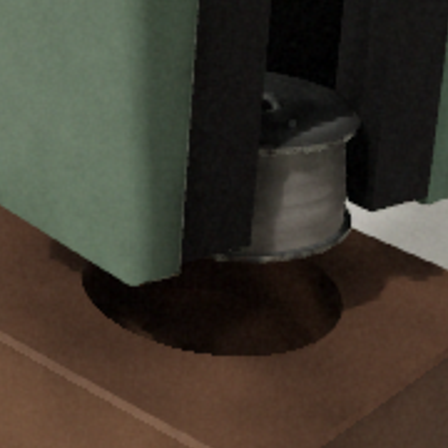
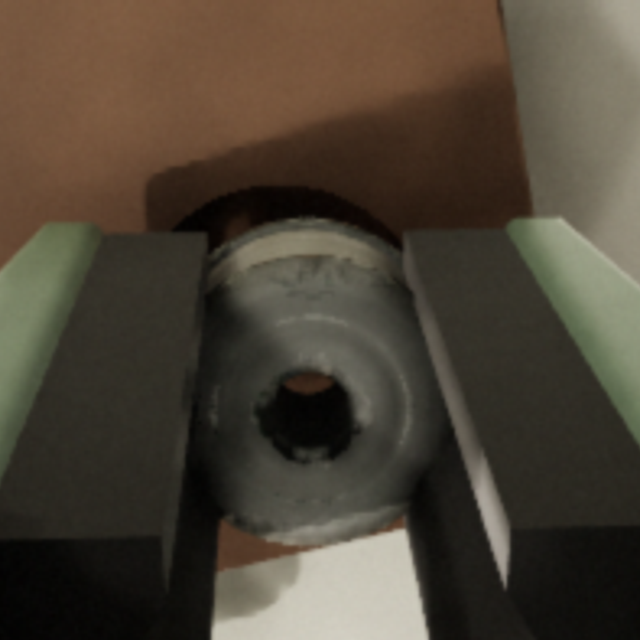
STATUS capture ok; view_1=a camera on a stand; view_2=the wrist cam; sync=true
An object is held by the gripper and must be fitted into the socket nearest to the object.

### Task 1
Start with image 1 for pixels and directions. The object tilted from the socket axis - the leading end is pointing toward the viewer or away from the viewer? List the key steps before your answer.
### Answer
If it were straight, the object would be seen about 64° from end-on
It's seen about 67° from end-on
Its back end leans 67 - 64 = 3° away from the viewer, so its leading end points toward the viewer
So: Toward
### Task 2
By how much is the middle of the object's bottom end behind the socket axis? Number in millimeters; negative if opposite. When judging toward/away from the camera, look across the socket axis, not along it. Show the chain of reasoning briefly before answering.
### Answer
Image 1: leading end at (232, 219), socket at (212, 286)
Image 2: leading end at (307, 357), socket at (282, 334)
Let g be the gap along the axis, d the offset away from image 1's camera, and s the offset to the right in image 1
s ≈ 0.8 mm
In image 1 it looks 6.4 mm out along the axis: 0.88 g + 0.48 d = 6.4
In image 2 it looks 1.8 mm out along the axis: 0.39 g - 0.65 d + 0.65 s = 1.8
Solving: g = 6.3 mm, d = 1.8 mm
So: 1.8
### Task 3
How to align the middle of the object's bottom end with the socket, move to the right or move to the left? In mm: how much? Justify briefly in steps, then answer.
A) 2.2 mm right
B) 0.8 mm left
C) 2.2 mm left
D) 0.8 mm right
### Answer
Leading end at (232, 219), socket at (212, 286)
Gap along the axis ≈ 6.3 mm
Pushed straight in, it lands at (222, 278)
Its miss has a component of 9.0 px to the right
Scale that way ≈ 10.65 px/mm
Offset = 9.0 / 10.65 = 0.8 mm
So: B
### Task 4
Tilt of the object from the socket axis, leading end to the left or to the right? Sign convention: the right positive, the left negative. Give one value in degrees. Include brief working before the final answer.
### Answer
Leading end at (232, 219)
10 mm back along its center line: (240, 118)
If it were straight, that would be at (247, 121)
The difference has a component of 7.2 px to the left
At about 11.07 px/mm, that's 7.2 / 11.07 = 0.7 mm
Its back end leans asin(0.7 / 10) = 4° that way, so its leading end points to the right
So: 4
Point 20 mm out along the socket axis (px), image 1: (242, 88)
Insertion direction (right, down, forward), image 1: [-0.15, 0.91, 0.39]
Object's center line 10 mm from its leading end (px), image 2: (311, 403)
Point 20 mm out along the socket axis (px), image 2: (288, 448)
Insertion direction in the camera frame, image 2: [-0.07, -0.58, 0.81]
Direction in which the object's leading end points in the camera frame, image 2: [-0.06, -0.51, 0.86]
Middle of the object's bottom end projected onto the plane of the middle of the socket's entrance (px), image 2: (304, 325)
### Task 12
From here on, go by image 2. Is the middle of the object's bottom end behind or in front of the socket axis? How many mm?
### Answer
0.7 mm in front
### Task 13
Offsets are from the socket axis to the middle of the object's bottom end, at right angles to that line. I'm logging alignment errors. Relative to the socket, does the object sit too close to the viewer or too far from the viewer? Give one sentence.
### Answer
It sits too close to the viewer.
